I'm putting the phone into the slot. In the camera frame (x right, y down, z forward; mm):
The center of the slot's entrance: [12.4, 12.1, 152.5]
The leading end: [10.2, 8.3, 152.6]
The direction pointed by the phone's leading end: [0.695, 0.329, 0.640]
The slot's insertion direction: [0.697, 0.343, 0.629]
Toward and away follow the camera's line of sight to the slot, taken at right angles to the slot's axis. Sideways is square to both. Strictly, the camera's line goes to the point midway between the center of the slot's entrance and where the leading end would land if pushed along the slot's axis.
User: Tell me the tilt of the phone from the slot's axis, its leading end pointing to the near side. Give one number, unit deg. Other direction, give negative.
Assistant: -1

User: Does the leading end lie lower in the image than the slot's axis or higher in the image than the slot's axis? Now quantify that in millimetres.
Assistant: Higher, 2.6 mm

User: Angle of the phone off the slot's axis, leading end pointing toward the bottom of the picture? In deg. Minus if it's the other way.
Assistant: -1

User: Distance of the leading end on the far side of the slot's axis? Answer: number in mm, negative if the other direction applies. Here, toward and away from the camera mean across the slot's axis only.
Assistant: 2.3
